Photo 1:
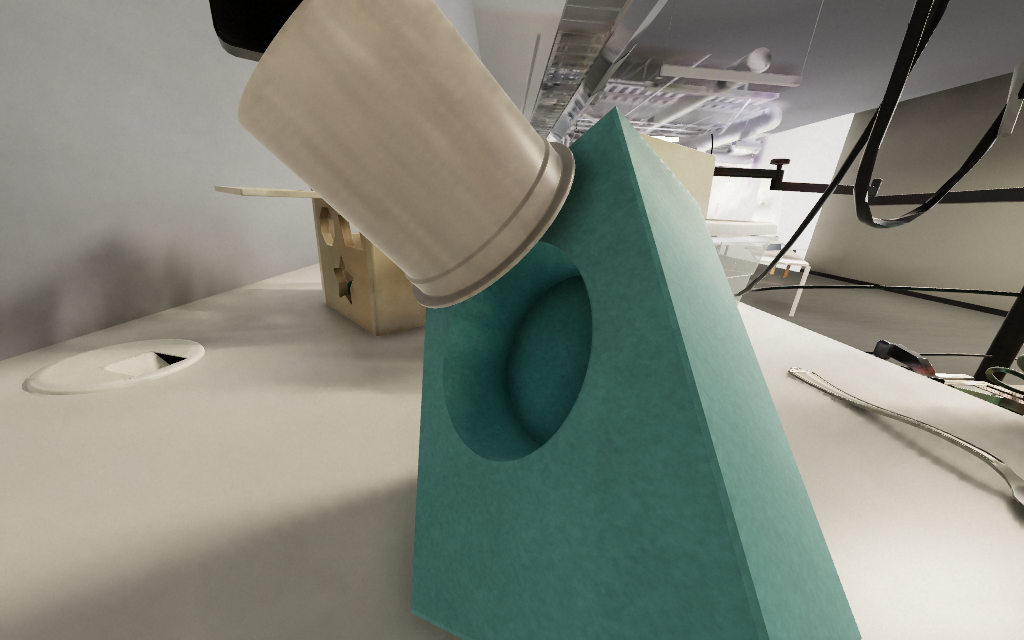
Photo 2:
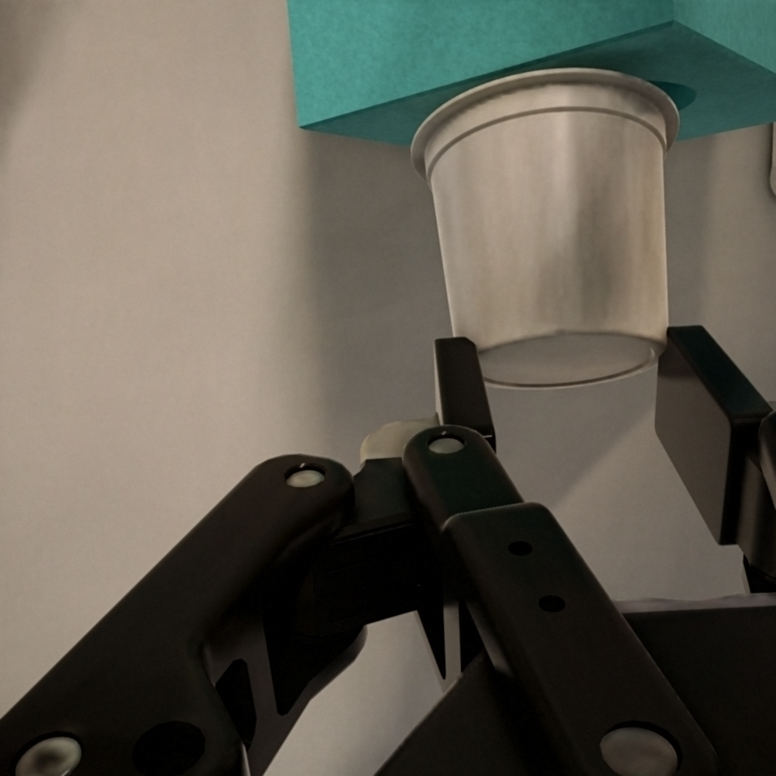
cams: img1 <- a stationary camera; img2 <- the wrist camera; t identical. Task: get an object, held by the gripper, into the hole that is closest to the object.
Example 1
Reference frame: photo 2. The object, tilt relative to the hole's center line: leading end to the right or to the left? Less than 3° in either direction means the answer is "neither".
neither

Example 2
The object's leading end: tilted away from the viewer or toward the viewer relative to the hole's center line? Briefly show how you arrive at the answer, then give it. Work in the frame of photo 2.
If it were straight, the object would be seen about 80° from end-on
It's seen about 62° from end-on
Its tail end leans 80 - 62 = 18° toward the viewer, so its leading end points away from the viewer
Answer: away

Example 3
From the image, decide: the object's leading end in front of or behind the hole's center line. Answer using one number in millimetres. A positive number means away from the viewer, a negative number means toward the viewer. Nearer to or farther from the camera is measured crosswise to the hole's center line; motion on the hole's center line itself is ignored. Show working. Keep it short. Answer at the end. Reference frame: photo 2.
Photo 2: leading end at (542, 144), hole at (567, 114)
Photo 1: leading end at (484, 222), hole at (500, 344)
Let g be the gap along the axis, d the offset away from photo 2's camera, and s the offset to the right in photo 2
s ≈ -5.5 mm
In photo 2 it looks 4.8 mm out along the axis: 0.98 g + 0.2 d = 4.8
In photo 1 it looks -27.9 mm across the axis (down is positive): 1.0 d + 0.03 s = -27.9
Solving: g = 10.6 mm, d = -27.7 mm
Answer: -27.7

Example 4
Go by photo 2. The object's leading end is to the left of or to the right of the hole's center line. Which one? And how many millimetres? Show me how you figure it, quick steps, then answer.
Leading end at (542, 144), hole at (567, 114)
Gap along the axis ≈ 10.6 mm
Pushed straight in, it lands at (538, 88)
Its miss has a component of 27.4 px to the left
Scale that way ≈ 4.98 px/mm
Offset = 27.4 / 4.98 = 5.5 mm
Answer: left, 5.5 mm

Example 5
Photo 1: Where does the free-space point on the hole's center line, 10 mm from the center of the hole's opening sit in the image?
(467, 335)

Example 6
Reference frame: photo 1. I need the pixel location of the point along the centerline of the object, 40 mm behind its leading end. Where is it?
(333, 61)

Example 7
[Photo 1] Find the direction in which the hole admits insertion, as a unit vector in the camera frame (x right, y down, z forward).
[0.74, 0.24, 0.63]

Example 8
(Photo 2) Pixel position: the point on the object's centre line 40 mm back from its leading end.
(560, 343)

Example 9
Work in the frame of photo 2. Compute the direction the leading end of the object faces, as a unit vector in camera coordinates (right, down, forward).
[-0.04, -0.97, 0.25]

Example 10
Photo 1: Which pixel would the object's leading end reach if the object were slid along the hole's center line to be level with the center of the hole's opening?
(516, 239)
